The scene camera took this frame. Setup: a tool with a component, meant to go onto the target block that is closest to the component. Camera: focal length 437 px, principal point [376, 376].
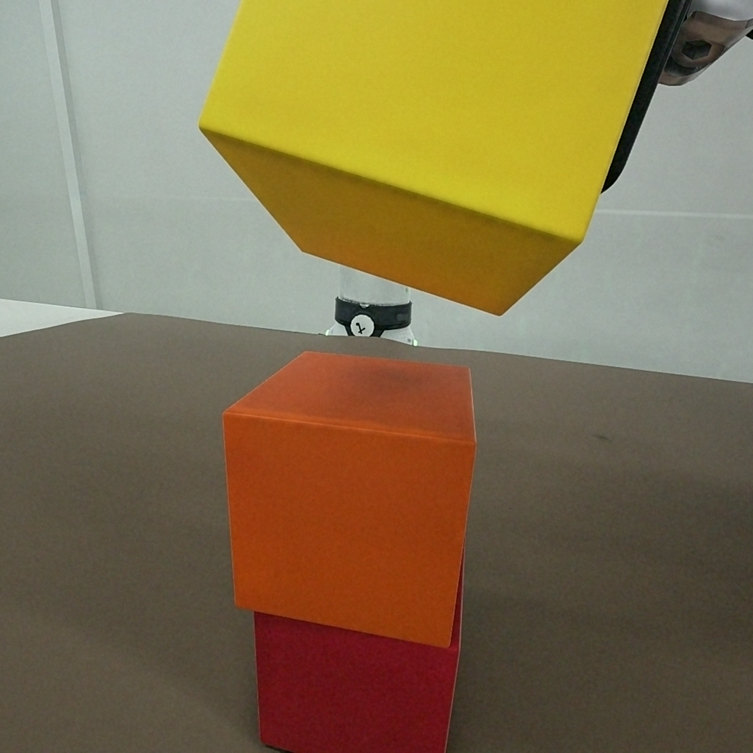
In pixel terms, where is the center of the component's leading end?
[391, 250]
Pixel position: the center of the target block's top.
[368, 384]
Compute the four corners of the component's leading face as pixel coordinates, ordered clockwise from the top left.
[192, 126], [584, 245], [501, 318], [299, 252]
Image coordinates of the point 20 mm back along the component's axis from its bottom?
[430, 140]
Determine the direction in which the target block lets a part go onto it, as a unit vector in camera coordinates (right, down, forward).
[-0.05, 0.95, 0.31]
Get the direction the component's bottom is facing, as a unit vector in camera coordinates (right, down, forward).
[-0.33, 0.94, 0.00]
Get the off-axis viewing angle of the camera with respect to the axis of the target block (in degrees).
71
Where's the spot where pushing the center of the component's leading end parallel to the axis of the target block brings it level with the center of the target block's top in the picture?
[381, 419]
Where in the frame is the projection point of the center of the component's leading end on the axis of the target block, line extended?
[375, 245]
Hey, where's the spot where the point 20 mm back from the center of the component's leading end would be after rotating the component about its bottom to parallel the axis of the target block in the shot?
[399, 118]
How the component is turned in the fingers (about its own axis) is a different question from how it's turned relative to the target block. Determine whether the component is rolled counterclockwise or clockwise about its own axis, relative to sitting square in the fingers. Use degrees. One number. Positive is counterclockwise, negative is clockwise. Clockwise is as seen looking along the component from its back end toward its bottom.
-6
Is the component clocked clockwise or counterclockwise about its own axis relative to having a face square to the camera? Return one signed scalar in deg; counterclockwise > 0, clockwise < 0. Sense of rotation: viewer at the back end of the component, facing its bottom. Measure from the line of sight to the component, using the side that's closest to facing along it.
-10
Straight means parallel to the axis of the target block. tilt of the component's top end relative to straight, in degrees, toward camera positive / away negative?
-18°
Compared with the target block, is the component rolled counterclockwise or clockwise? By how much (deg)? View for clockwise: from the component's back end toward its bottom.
1° counterclockwise
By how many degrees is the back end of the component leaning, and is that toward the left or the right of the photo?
16°, toward the right.
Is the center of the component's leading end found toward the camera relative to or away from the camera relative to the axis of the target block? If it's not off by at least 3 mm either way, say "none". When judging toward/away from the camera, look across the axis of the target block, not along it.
toward
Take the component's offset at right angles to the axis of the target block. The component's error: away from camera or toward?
Toward the camera.
